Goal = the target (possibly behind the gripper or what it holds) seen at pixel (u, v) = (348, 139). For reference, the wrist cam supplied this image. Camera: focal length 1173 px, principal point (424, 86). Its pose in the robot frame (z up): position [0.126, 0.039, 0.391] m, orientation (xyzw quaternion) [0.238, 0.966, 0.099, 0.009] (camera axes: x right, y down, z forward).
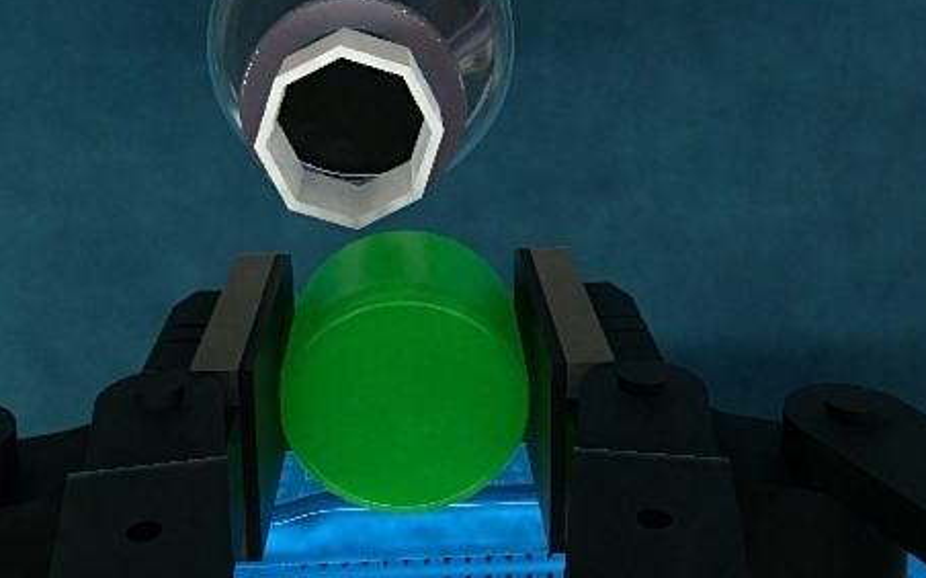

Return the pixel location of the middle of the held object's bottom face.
(405, 336)
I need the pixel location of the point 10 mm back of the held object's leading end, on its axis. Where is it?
(404, 371)
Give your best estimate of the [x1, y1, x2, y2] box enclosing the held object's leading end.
[292, 230, 517, 438]
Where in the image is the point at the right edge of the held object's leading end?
(518, 340)
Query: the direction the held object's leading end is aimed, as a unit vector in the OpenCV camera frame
[-0.01, -0.24, 0.97]
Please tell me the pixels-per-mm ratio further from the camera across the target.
7.3
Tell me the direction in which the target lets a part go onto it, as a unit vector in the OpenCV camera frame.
[-0.03, -0.20, 0.98]
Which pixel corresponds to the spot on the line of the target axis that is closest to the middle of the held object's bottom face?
(348, 145)
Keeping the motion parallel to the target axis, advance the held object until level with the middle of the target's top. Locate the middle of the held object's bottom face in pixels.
(405, 327)
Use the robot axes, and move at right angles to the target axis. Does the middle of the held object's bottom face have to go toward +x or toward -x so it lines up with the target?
-x
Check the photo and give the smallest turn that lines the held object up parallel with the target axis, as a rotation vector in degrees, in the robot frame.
[2, -2, 0]
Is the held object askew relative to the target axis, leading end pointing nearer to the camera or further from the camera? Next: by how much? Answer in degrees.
2 degrees nearer
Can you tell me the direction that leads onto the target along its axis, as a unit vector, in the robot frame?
[0.00, 0.00, -1.00]
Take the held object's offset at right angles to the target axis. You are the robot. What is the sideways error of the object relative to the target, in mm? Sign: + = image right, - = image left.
+8.3 mm
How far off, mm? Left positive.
-8.3 mm
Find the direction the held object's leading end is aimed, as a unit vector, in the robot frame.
[-0.04, -0.03, -1.00]
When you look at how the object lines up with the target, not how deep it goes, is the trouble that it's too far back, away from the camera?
Yes
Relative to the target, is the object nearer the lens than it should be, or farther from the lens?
Farther
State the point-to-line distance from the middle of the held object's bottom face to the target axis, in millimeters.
27.8
